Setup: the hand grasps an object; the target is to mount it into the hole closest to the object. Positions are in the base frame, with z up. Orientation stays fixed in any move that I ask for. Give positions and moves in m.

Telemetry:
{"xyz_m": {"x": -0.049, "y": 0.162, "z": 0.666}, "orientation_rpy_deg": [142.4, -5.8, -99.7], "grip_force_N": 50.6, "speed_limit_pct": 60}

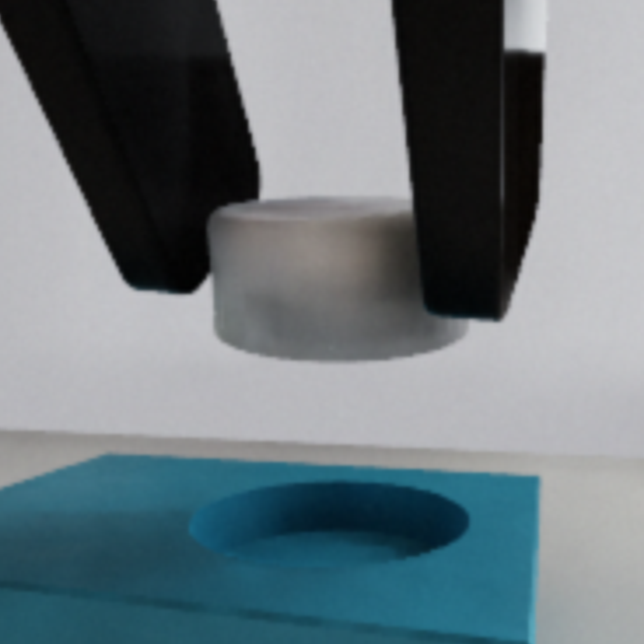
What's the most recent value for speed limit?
60%
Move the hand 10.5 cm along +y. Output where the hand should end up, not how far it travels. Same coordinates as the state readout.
{"x": -0.049, "y": 0.267, "z": 0.666}
